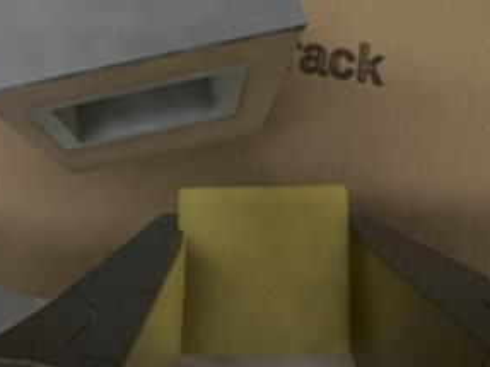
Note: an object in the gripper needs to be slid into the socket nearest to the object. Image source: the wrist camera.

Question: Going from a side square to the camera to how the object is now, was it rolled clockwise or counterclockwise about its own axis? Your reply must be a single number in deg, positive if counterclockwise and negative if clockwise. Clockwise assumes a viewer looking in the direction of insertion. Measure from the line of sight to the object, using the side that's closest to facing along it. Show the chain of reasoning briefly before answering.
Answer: Across its leading end, its midline runs from (189, 196) to (340, 193)
Square to the camera, that would run from (189, 195) to (340, 193)
So it's rolled about 2° counterclockwise
Answer: 2
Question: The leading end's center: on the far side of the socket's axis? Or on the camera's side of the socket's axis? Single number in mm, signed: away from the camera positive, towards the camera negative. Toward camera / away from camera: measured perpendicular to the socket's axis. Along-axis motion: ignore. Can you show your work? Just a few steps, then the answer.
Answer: Leading end at (265, 195), socket at (144, 112)
Gap along the axis ≈ 18.3 mm
Pushed straight in, it lands at (239, 92)
Its miss has a component of 1.2 px away from the camera
Scale that way ≈ 1.43 px/mm
Offset = 1.2 / 1.43 = 0.8 mm
Answer: 0.8
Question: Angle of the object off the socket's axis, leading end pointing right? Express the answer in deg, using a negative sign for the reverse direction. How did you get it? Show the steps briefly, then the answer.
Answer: Leading end at (265, 195)
20 mm back along its center line: (265, 314)
If it were straight, that would be at (293, 310)
The difference has a component of 27.7 px left
At about 6.08 px/mm, that's 27.7 / 6.08 = 4.6 mm
Its tail end leans asin(4.6 / 20) = 13° that way, so its leading end points right
Answer: 13
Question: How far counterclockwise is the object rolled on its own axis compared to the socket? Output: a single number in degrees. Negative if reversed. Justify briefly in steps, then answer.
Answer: Across its leading end, its midline runs from (189, 196) to (340, 193)
Matched to the socket, that would run from (188, 194) to (339, 194)
So it's rolled about 8° counterclockwise
Answer: 8
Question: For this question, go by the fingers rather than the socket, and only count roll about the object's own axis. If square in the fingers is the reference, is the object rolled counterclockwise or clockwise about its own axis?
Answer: counterclockwise
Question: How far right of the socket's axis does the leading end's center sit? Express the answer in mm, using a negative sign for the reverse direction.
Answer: 16.7
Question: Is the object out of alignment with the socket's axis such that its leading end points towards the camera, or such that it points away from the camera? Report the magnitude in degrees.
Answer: away, 1°
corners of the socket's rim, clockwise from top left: (50, 110), (225, 72), (219, 114), (81, 143)
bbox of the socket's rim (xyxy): [50, 72, 225, 143]
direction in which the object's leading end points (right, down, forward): [0.00, -0.96, 0.28]
